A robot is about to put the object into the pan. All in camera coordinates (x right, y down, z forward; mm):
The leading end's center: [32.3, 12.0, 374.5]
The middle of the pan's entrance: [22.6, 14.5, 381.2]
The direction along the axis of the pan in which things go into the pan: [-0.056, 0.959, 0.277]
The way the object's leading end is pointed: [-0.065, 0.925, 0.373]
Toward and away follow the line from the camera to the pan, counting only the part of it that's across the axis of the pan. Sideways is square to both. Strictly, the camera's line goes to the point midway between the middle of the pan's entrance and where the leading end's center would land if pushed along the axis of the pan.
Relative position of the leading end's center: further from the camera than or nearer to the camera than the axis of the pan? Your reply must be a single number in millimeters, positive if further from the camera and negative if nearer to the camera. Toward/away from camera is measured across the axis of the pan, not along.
-4.8

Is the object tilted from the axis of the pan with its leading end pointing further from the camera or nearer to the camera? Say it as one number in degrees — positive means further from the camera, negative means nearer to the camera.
6

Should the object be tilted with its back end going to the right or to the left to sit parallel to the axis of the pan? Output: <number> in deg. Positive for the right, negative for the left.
-1

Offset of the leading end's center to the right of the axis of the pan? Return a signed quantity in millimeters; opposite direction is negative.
9.9
